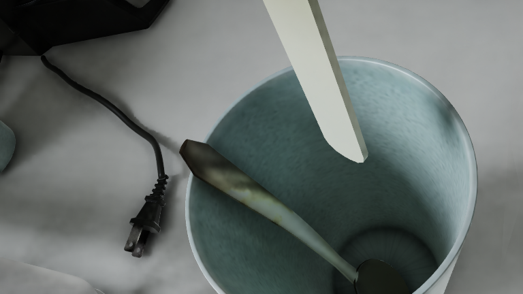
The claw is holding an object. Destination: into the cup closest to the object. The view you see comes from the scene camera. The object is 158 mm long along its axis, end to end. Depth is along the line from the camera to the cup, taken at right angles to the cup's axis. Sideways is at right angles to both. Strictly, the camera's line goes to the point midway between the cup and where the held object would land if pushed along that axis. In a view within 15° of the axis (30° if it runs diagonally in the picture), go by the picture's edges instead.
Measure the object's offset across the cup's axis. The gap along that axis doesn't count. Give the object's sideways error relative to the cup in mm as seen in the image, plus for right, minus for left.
+11.8 mm
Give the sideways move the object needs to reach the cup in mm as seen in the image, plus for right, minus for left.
-11.8 mm
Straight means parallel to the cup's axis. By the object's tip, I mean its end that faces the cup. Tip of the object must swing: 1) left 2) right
2
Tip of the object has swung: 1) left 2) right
1
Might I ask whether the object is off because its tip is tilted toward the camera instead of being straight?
Yes
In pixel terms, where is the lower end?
(349, 155)
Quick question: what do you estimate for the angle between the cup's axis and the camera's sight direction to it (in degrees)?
29.2°
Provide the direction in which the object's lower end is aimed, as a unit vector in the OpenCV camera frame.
[0.34, 0.52, 0.79]
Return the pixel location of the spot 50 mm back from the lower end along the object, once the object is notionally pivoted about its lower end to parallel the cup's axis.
(298, 51)
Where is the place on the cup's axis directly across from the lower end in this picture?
(314, 174)
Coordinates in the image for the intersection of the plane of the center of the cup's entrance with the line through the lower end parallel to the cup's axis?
(351, 158)
